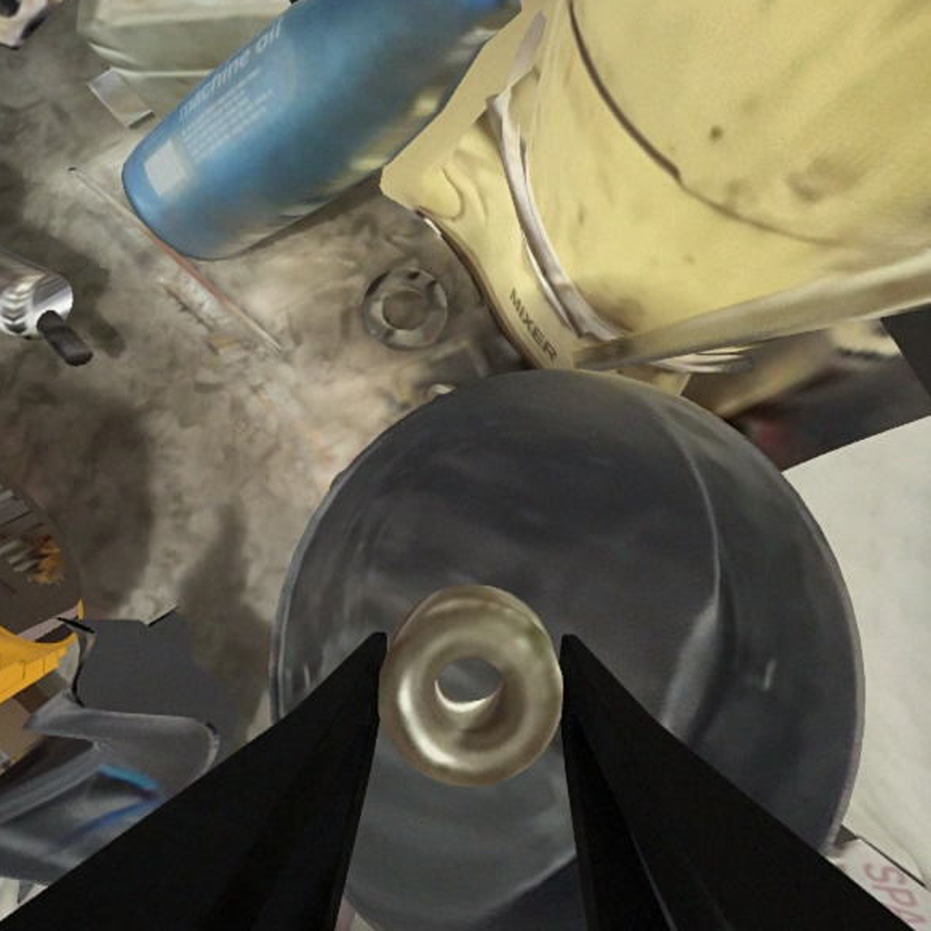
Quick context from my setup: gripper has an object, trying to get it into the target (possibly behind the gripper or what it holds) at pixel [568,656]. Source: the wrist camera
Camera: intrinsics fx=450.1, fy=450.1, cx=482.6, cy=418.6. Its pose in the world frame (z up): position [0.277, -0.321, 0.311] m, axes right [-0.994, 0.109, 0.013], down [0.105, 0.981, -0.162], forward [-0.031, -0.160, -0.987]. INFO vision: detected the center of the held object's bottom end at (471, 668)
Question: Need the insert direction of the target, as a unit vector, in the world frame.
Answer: [0.00, 0.00, -1.00]
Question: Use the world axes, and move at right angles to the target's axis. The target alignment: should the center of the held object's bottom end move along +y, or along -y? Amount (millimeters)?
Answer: +y, 4 mm
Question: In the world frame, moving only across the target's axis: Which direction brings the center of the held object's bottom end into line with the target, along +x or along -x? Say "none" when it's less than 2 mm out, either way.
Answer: -x
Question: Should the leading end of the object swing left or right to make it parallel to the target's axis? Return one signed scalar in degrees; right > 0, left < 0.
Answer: -3
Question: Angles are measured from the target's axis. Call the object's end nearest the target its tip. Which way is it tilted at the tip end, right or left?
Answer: right
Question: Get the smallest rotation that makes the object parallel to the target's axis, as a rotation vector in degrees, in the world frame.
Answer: [10, -1, 0]
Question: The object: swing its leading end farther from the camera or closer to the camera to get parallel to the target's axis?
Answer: Farther
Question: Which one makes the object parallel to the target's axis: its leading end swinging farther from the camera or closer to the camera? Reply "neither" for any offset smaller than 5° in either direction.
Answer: Farther
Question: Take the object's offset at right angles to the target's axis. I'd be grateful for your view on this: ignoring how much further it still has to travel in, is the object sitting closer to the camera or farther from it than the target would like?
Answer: closer
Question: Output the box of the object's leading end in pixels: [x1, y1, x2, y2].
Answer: [387, 584, 555, 751]
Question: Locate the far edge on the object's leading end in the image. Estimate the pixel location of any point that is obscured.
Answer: (494, 748)
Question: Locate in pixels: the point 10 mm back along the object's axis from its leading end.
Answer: (470, 694)
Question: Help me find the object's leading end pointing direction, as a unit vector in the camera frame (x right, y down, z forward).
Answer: [-0.01, -0.01, 1.00]
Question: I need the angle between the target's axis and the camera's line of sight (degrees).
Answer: 21°
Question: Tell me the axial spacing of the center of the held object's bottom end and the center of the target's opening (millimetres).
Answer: 12 mm
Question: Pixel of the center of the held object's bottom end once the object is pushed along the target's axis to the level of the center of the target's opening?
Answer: (471, 650)
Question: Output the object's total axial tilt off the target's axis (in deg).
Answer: 10°
